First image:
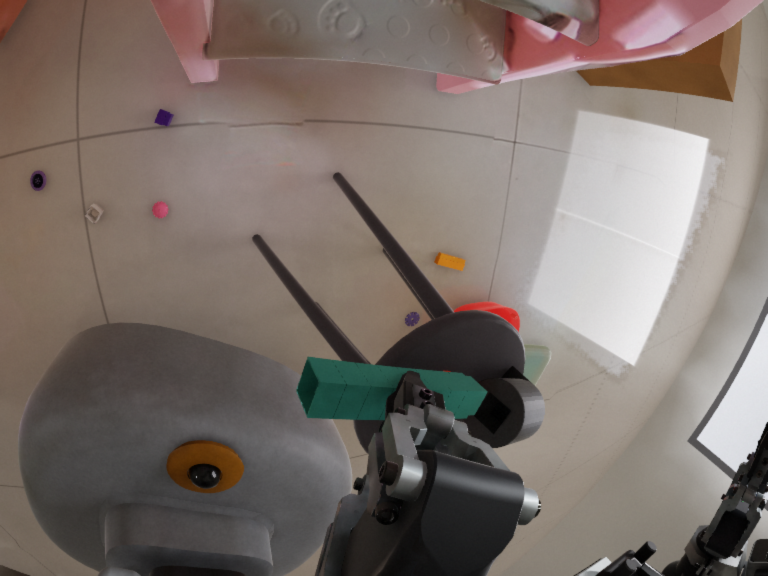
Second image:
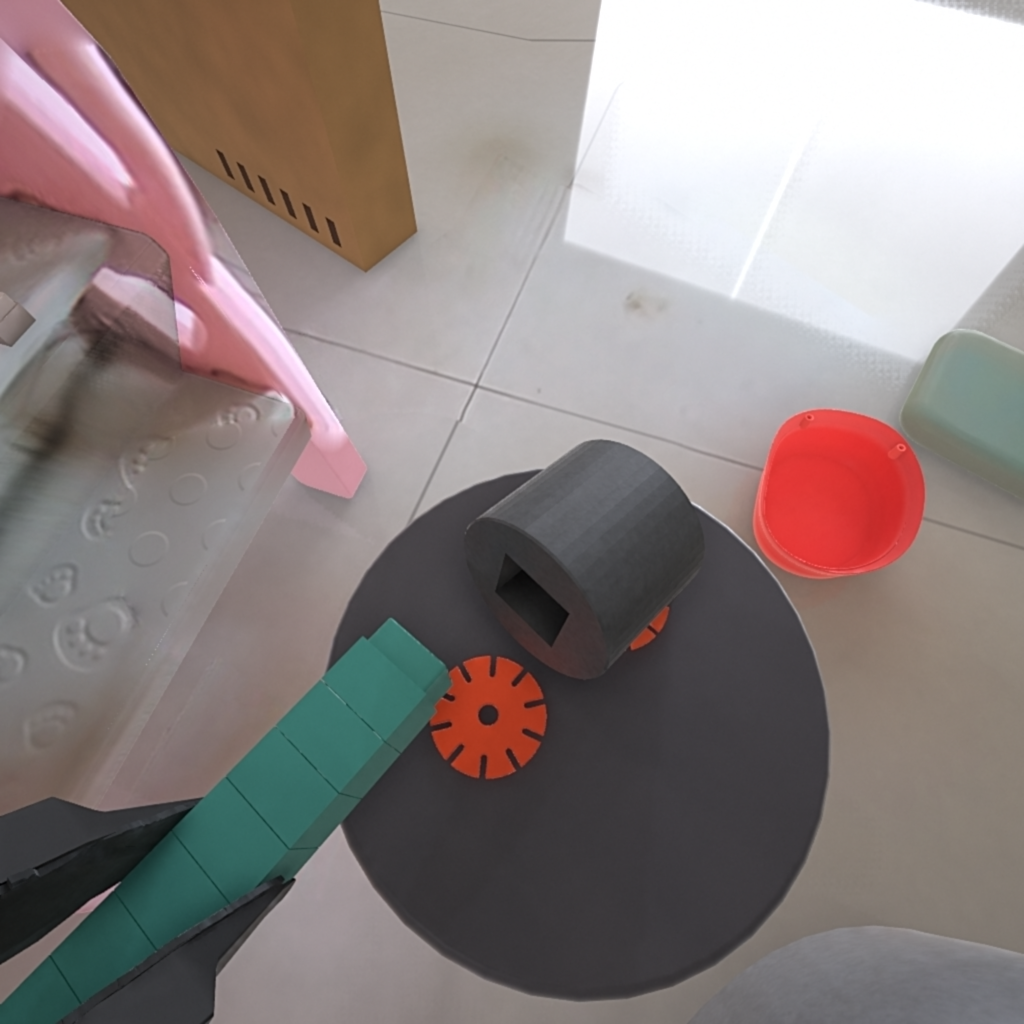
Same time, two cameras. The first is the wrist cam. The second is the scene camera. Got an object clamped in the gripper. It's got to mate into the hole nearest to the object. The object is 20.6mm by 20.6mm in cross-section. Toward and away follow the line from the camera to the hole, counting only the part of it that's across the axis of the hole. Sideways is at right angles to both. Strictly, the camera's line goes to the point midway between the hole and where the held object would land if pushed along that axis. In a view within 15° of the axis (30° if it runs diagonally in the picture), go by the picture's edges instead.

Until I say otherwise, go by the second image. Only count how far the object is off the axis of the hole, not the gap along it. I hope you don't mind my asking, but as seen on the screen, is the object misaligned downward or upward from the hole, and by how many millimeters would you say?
Upward, 7.7 mm
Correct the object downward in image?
Yes
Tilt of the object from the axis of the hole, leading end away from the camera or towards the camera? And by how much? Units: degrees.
7.8° towards
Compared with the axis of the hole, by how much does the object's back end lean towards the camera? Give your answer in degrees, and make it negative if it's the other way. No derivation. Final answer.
-7.8
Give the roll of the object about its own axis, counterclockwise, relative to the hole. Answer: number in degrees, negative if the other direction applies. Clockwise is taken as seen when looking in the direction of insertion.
2.7
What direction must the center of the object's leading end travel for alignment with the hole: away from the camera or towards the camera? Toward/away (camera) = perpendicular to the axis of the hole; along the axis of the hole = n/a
Towards
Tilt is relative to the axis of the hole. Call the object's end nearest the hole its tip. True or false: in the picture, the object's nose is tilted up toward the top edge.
True
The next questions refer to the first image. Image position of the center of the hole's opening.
(491, 413)
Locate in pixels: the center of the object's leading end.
(472, 395)
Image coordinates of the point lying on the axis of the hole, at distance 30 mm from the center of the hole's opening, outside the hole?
(469, 416)
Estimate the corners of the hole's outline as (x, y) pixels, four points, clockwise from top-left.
(489, 392), (511, 410), (493, 434), (473, 415)
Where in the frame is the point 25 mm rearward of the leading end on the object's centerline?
(444, 395)
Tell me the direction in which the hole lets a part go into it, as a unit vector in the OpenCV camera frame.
[0.70, 0.22, 0.68]
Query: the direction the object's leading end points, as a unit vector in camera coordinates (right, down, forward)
[0.82, 0.21, 0.53]
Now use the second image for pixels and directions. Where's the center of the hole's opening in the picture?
(529, 601)
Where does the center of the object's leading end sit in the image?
(423, 651)
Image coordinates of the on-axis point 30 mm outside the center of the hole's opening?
(439, 681)
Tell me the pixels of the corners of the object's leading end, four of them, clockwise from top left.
(389, 616), (446, 666), (454, 684), (402, 639)
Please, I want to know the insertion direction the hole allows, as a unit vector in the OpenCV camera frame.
[0.70, -0.53, 0.48]
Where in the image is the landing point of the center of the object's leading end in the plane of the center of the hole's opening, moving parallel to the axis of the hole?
(497, 589)
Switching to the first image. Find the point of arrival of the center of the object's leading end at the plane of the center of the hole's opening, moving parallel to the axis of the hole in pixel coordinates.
(491, 394)
